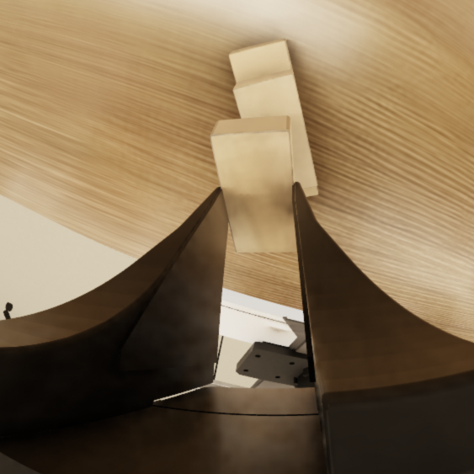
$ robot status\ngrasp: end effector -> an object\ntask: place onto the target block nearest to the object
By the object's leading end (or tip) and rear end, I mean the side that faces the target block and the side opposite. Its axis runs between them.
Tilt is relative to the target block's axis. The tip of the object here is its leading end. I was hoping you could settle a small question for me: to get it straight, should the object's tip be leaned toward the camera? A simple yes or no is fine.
No
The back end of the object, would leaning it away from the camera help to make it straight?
No
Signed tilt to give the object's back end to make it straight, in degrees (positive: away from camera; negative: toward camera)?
-3°
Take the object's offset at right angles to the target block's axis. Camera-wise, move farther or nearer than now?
Nearer
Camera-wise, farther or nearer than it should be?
Farther
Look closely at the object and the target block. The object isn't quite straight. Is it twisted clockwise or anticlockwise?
clockwise
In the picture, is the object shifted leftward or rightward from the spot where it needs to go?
It's shifted leftward.
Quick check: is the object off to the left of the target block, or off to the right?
It's off to the left.
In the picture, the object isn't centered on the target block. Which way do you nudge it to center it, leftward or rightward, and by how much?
Rightward, 5.8 mm
